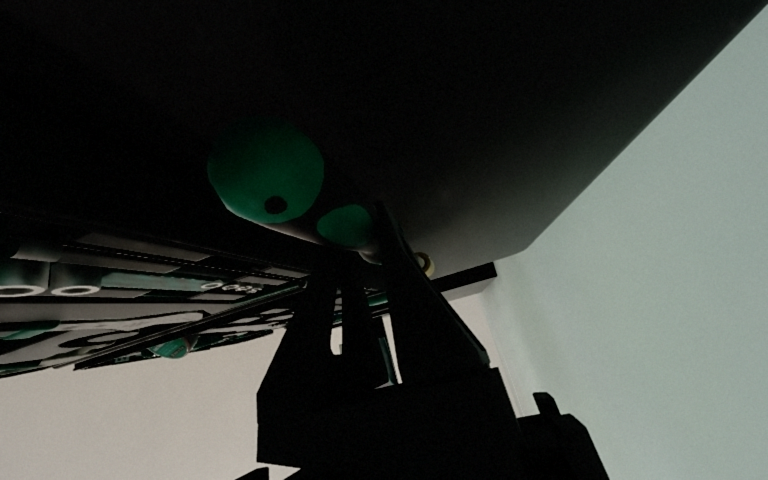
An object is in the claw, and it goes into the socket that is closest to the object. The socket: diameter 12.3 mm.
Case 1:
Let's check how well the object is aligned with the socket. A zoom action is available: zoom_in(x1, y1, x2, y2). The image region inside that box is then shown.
zoom_in(360, 230, 460, 330)
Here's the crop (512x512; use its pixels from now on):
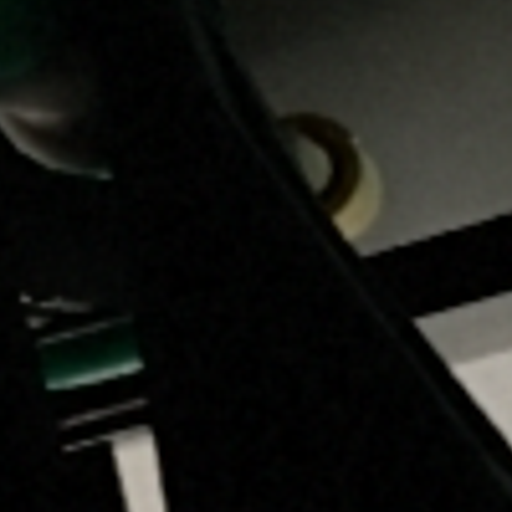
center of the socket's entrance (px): (302, 169)
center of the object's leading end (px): (302, 170)
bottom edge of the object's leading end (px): (303, 198)

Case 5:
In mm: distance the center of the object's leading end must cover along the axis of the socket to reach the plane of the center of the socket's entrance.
Hard to tell from nearly end-on: about 0 to 12 mm. A side view would help.
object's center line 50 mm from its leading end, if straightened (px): (245, 122)
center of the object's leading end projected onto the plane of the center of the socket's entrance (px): (309, 175)

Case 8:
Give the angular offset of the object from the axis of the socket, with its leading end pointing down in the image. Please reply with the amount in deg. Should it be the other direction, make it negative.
-1

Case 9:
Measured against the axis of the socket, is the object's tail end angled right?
no
